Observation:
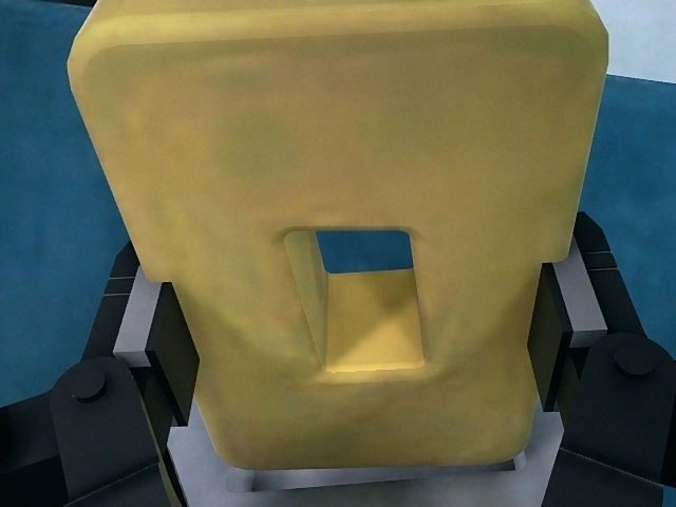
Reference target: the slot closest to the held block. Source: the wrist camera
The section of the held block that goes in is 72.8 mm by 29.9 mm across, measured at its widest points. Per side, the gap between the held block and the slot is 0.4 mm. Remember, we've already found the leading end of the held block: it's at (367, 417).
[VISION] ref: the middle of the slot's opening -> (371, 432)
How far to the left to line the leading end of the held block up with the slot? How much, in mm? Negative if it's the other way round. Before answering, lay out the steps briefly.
Leading end at (367, 417), slot at (371, 432)
Gap along the axis ≈ 5.6 mm
Pushed straight in, it lands at (370, 432)
Its miss has a component of 1.2 px to the left
Scale that way ≈ 3.86 px/mm
Offset = 1.2 / 3.86 = 0.3 mm
Answer: -0.3
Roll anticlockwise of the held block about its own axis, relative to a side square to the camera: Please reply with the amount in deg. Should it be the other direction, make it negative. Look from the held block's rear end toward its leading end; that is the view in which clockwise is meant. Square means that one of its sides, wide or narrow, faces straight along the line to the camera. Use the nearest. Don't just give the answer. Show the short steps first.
Across its leading end, its midline runs from (244, 420) to (491, 414)
Square to the camera, that would run from (244, 421) to (491, 413)
So it's rolled about 1° clockwise
Answer: -1
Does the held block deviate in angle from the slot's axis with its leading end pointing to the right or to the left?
left
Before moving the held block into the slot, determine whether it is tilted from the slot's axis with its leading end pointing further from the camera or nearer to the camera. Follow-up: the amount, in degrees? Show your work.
If it were straight, the held block would be seen about 43° from end-on
It's seen about 32° from end-on
Its rear end leans 43 - 32 = 11° nearer to the camera, so its leading end points further from the camera
Answer: 11 degrees further
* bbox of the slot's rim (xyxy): [223, 376, 528, 494]
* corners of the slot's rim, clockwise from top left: (241, 401), (504, 376), (528, 469), (223, 494)
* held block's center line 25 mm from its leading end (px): (364, 358)
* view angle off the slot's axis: 41 degrees
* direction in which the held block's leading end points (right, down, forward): [0.05, 0.71, 0.70]
